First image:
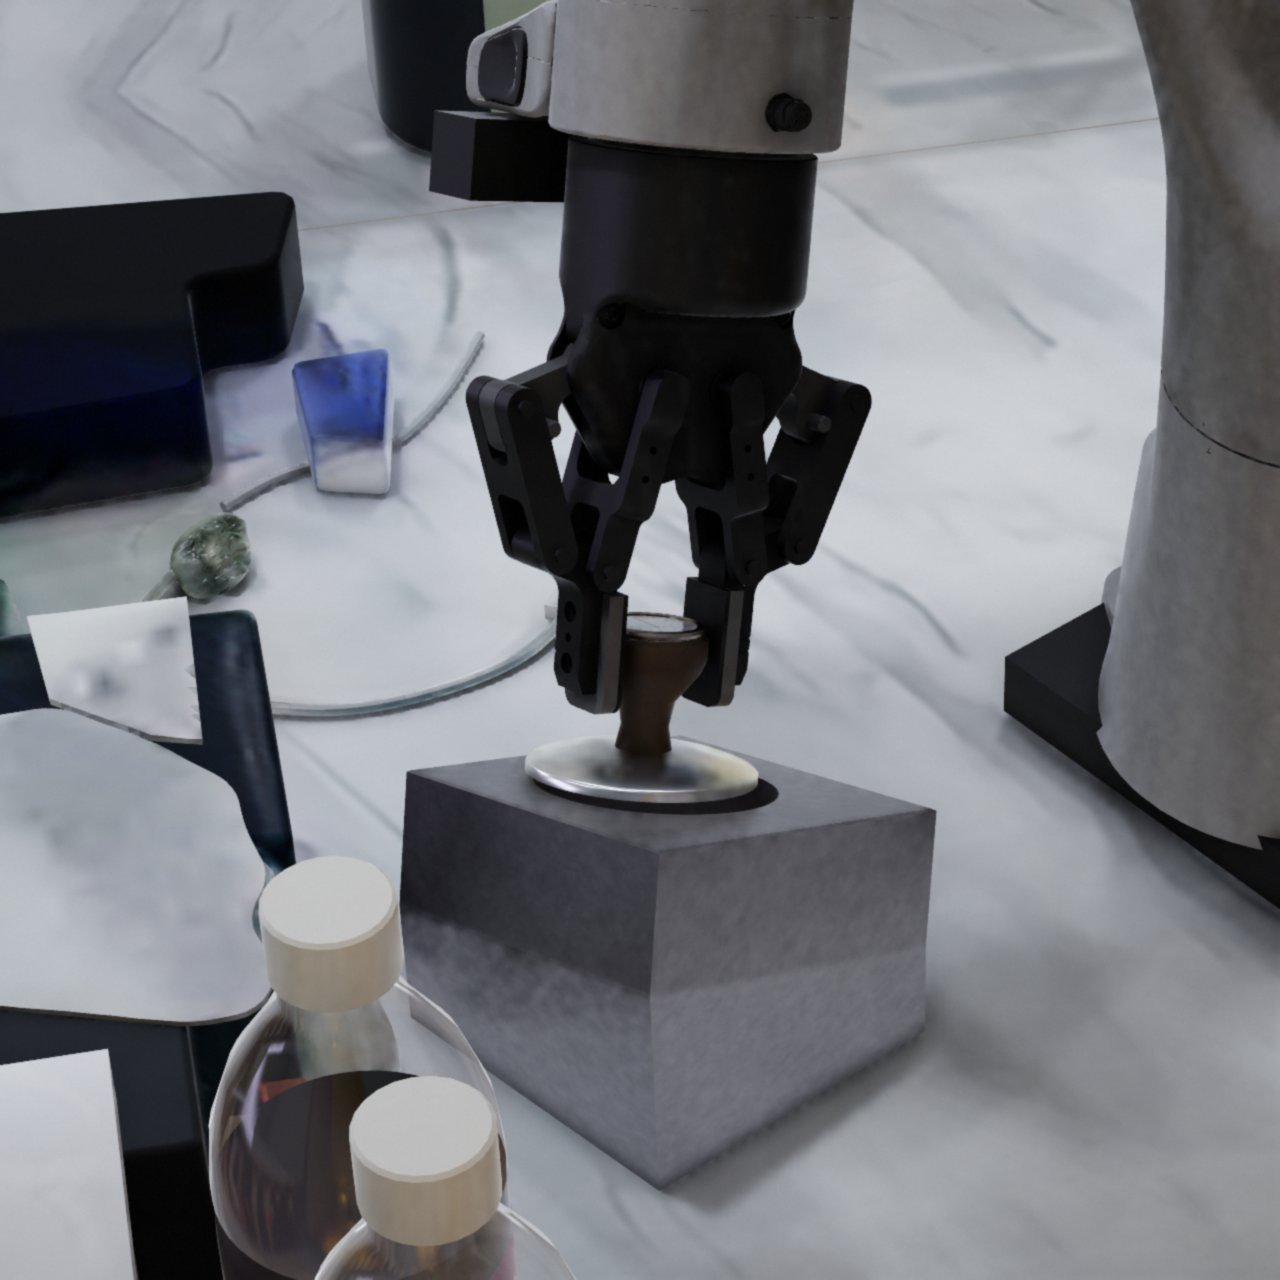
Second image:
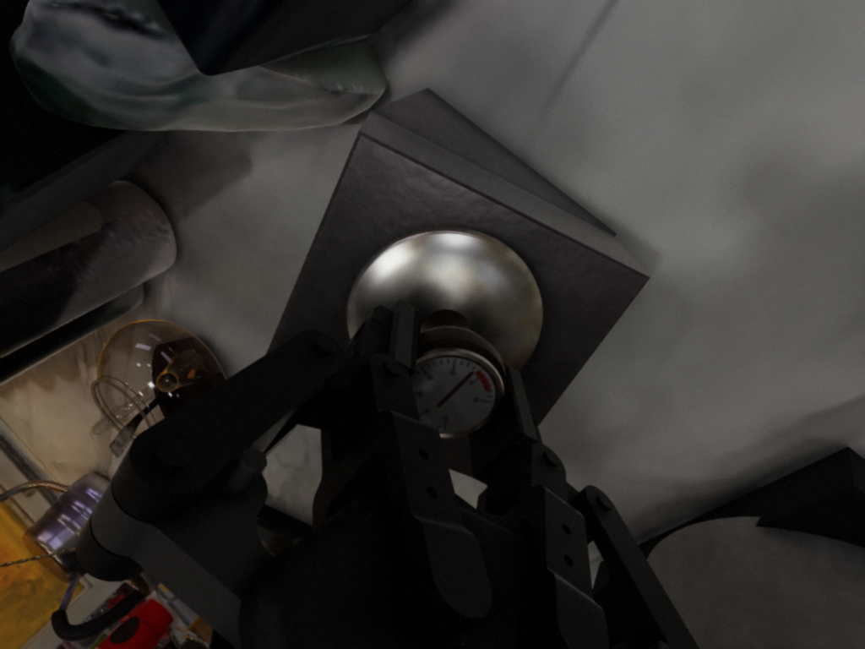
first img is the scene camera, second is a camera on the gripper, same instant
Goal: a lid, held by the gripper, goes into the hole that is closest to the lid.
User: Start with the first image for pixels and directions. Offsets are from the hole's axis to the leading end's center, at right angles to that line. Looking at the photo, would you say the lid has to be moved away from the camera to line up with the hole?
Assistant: No
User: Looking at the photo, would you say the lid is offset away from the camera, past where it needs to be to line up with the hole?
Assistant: Yes
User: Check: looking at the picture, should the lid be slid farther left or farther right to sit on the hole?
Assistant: Farther right
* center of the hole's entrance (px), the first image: (655,785)
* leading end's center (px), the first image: (641,774)
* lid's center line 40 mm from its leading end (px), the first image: (649,648)
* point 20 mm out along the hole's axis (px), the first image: (659,722)
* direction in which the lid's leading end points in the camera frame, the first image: [-0.07, 0.98, 0.20]
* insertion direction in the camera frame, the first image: [-0.06, 0.98, 0.19]
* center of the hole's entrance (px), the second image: (444,327)
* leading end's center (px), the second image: (444,319)
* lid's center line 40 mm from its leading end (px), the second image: (447,381)
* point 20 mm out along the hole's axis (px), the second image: (446,355)
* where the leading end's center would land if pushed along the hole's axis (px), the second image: (444,315)
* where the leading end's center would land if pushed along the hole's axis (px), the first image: (640,783)
